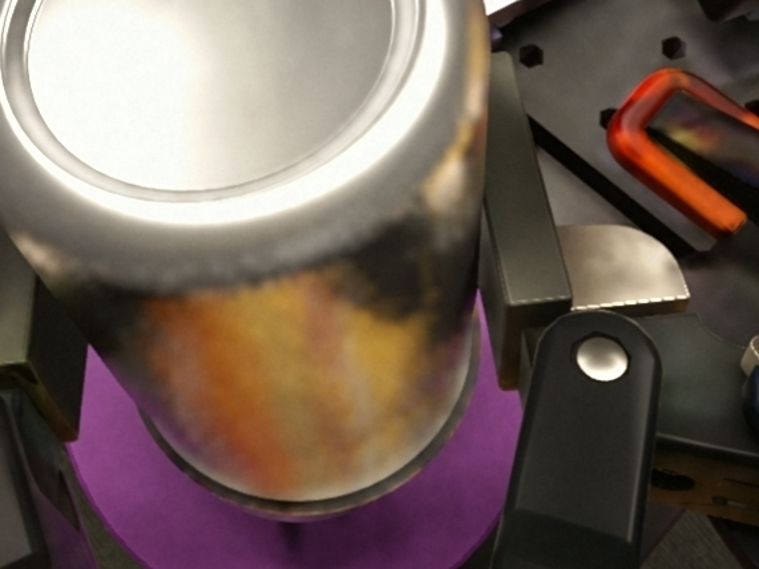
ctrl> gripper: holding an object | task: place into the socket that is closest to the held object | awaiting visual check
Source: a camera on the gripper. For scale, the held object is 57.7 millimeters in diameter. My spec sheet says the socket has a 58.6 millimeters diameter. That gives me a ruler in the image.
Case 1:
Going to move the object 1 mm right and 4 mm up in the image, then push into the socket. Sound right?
No. That move goes the wrong way. Tilt the object's tail end 8.0 deg right and 16.1 deg down in the image, pivoting on its leading end. Move the object 1 mm right and 4 mm down in the image. Then slide it straight in.
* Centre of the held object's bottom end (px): (299, 334)
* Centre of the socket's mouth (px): (295, 370)
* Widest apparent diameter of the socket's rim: 296 px
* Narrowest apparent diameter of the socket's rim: 288 px
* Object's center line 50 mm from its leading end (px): (254, 188)
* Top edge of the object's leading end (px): (301, 179)
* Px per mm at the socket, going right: 5.0
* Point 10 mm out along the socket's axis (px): (297, 367)
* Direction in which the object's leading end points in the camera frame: [0.18, 0.47, 0.86]
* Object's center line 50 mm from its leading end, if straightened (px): (315, 299)
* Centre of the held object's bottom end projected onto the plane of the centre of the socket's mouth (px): (291, 350)
